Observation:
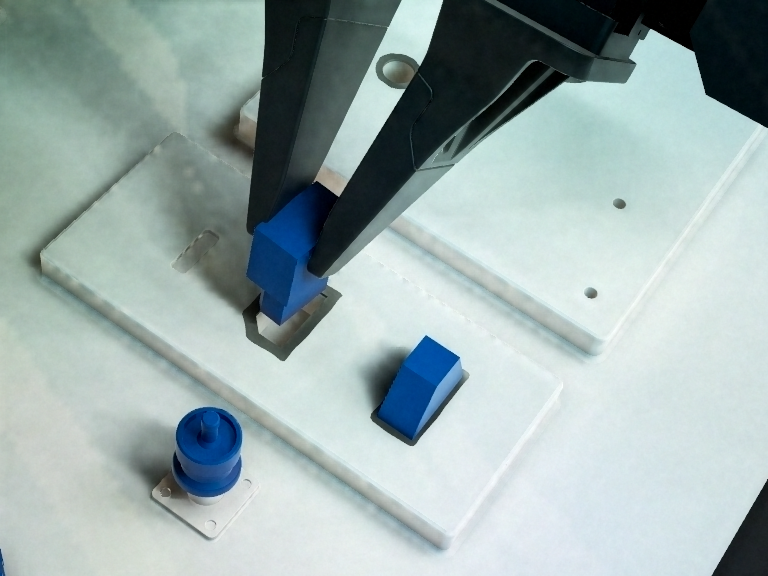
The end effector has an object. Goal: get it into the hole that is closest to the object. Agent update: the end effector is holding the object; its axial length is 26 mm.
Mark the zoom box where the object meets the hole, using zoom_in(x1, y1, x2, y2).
zoom_in(190, 160, 380, 350)
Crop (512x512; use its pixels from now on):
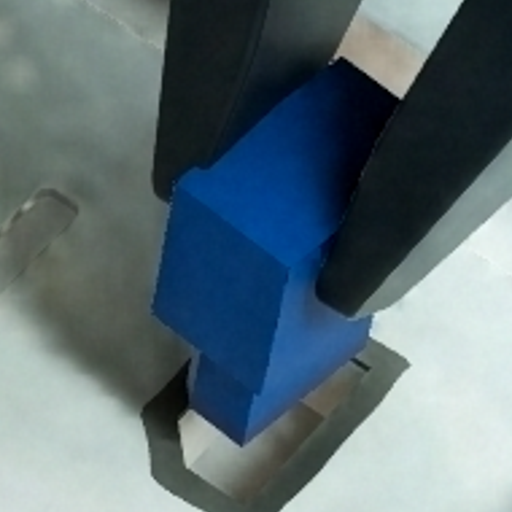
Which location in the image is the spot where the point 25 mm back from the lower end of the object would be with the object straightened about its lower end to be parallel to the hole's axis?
[295, 196]
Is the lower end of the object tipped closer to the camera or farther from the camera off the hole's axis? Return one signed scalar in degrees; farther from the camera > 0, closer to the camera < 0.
-7
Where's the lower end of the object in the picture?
[269, 369]
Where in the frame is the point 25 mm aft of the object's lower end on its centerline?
[318, 171]
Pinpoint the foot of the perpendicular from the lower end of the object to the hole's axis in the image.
[268, 365]
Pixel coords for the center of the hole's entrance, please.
[262, 406]
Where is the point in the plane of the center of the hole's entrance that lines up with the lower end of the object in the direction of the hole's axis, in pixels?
[263, 410]
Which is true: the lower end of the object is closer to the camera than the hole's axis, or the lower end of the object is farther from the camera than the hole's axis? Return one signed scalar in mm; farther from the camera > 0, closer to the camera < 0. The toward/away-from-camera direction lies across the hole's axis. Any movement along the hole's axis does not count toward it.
0
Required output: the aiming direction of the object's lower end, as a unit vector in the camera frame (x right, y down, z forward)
[-0.21, 0.64, 0.74]
